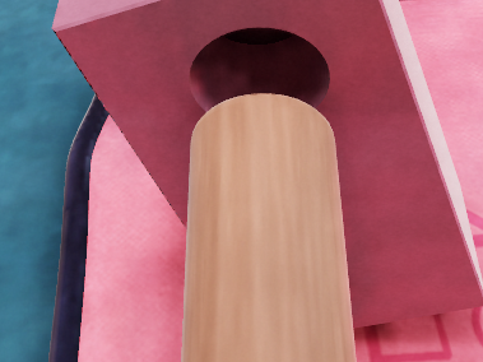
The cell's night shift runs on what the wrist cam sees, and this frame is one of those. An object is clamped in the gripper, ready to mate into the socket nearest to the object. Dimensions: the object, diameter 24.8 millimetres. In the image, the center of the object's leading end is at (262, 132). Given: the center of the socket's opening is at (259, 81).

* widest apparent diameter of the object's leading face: 137 px
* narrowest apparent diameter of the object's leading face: 84 px
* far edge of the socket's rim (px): (259, 129)
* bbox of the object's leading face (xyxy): [194, 87, 331, 172]
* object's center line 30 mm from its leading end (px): (266, 289)
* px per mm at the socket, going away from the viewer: 3.9
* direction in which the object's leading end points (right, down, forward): [0.04, -0.72, 0.69]
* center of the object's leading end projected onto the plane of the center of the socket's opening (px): (261, 83)
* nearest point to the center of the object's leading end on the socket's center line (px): (259, 130)
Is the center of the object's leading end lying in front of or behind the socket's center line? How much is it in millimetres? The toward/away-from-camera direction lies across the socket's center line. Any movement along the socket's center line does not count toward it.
behind, 0.5 mm
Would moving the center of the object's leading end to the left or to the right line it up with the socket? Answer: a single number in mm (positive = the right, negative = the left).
-0.4
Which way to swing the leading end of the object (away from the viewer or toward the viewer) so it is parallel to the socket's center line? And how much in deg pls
away, 5°
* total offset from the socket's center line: 0.7 mm
